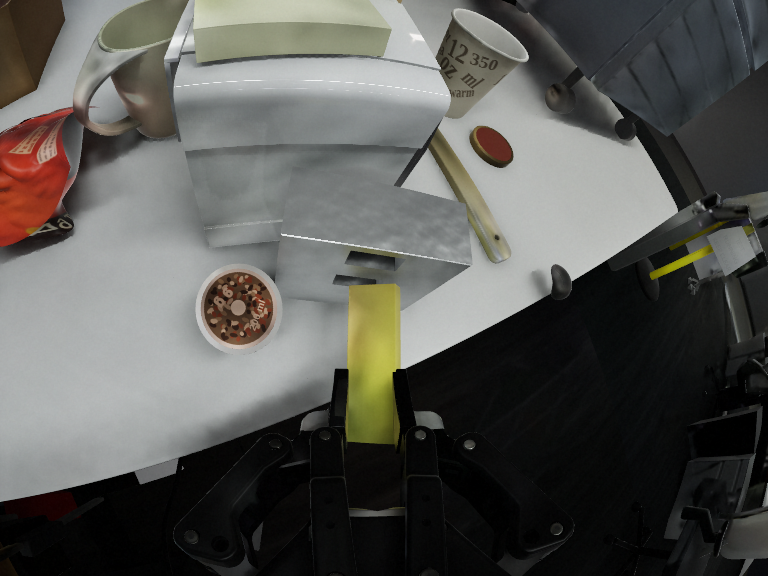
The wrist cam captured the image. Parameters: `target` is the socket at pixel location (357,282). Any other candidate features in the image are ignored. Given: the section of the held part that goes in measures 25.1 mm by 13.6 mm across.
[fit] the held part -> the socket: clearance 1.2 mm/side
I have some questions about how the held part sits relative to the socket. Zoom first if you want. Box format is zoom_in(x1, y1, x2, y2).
zoom_in(220, 210, 490, 480)
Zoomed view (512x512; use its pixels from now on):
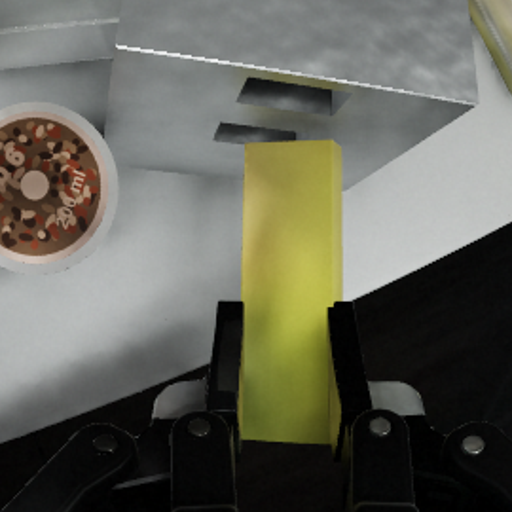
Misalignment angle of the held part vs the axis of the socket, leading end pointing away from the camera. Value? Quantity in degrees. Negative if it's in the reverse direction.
-5.5
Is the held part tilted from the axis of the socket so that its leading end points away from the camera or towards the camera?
towards
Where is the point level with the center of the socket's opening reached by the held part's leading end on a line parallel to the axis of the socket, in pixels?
[294, 127]
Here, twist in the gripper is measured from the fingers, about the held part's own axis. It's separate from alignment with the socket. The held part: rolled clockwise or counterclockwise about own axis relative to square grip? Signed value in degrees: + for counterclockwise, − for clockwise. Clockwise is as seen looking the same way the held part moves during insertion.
15.4
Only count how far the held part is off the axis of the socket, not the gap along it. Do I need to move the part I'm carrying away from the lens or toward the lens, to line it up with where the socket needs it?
I need to move it away from the lens.
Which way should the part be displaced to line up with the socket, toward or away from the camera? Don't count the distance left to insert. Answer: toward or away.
away
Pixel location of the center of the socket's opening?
[260, 137]
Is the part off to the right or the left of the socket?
It's off to the right.
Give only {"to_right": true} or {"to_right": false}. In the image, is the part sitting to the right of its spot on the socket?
{"to_right": true}
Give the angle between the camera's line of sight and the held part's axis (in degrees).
75.7
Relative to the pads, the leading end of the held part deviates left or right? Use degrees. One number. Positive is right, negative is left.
0.0
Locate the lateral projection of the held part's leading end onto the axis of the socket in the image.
[259, 152]
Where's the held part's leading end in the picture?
[294, 143]
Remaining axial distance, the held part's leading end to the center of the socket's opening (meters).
0.0046 m
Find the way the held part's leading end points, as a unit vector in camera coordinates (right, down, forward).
[0.00, -0.97, 0.24]
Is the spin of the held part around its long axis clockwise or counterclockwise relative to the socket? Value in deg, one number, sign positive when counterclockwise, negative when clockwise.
30.8
